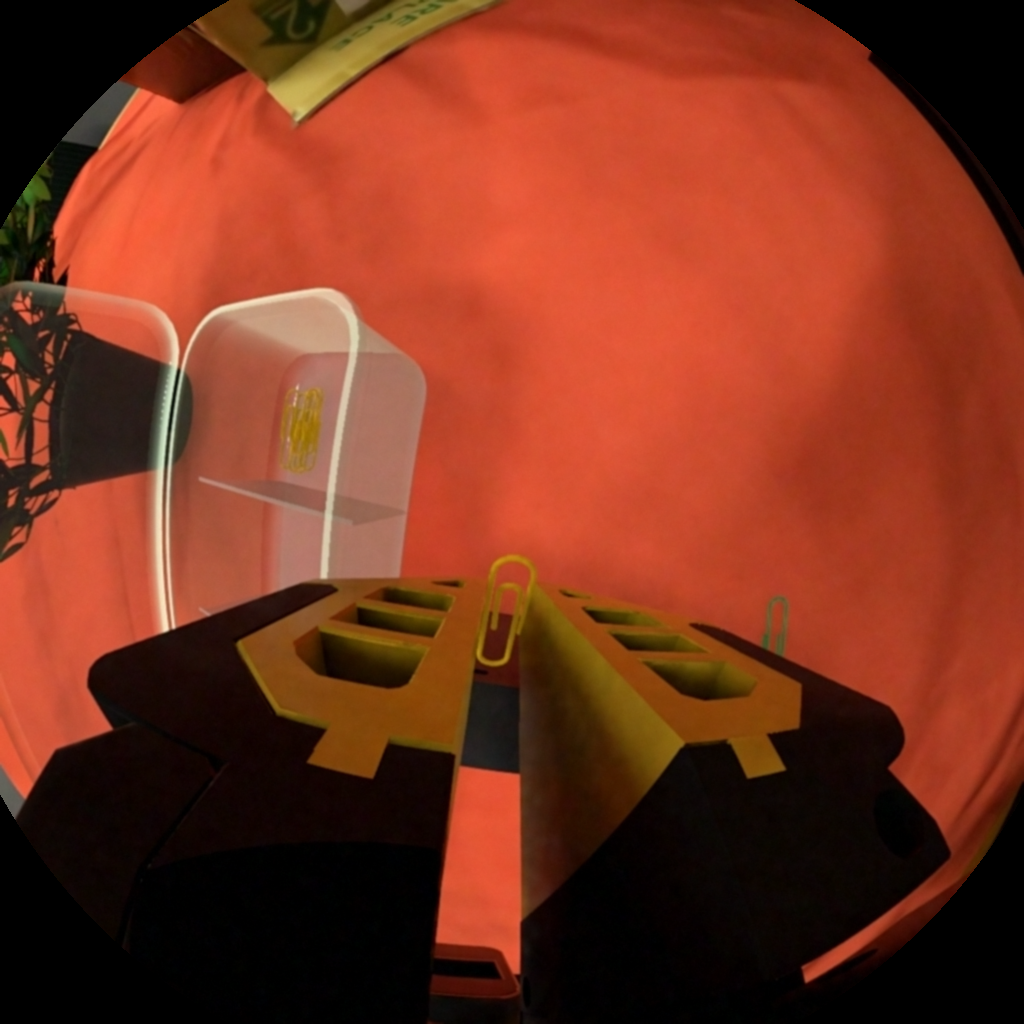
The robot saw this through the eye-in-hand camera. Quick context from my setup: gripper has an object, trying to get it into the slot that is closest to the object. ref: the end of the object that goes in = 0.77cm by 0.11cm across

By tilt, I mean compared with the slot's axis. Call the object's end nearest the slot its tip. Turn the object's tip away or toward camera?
toward
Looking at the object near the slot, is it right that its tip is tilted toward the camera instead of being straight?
No
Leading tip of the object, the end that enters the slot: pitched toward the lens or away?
Away
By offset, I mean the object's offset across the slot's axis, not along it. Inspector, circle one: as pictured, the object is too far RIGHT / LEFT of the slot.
Right
